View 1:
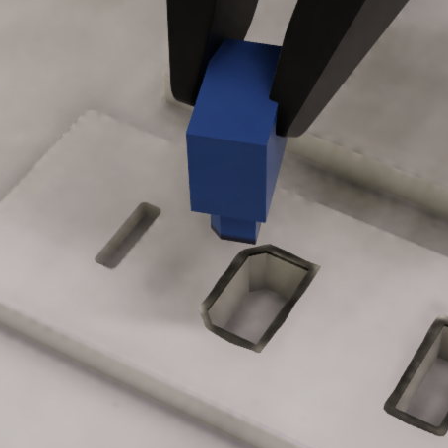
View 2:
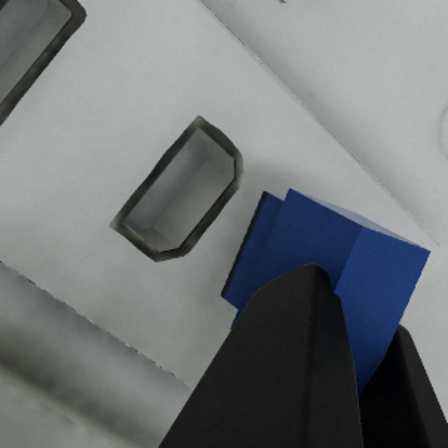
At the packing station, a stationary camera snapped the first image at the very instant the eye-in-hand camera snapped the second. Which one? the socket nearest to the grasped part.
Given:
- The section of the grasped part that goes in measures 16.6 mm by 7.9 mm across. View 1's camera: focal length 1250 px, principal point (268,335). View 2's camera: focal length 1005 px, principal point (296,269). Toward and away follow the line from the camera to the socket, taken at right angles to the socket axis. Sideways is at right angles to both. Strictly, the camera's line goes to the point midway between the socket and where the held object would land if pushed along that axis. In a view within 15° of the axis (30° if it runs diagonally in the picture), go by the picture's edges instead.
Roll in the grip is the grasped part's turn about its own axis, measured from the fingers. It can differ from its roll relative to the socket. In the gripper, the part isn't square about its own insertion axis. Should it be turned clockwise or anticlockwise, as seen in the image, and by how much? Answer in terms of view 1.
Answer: clockwise, 14°
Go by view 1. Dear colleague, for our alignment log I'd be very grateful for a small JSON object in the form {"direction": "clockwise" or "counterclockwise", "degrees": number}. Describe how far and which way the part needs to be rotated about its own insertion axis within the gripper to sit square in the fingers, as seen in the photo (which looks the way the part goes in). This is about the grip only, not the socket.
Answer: {"direction": "clockwise", "degrees": 14}
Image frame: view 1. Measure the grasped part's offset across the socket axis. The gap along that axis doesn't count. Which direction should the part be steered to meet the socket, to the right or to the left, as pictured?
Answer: It should be steered to the right.
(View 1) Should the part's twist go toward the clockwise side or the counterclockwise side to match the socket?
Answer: clockwise
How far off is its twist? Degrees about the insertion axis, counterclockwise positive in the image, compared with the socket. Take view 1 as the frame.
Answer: +18
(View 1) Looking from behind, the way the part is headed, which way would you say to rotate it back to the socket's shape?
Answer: Clockwise.
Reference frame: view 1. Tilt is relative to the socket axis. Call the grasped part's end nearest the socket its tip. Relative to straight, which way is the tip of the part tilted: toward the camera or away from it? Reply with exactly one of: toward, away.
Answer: away
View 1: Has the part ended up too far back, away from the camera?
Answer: Yes
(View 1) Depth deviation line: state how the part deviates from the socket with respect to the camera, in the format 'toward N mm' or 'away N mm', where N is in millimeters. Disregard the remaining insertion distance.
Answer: away 1.1 mm
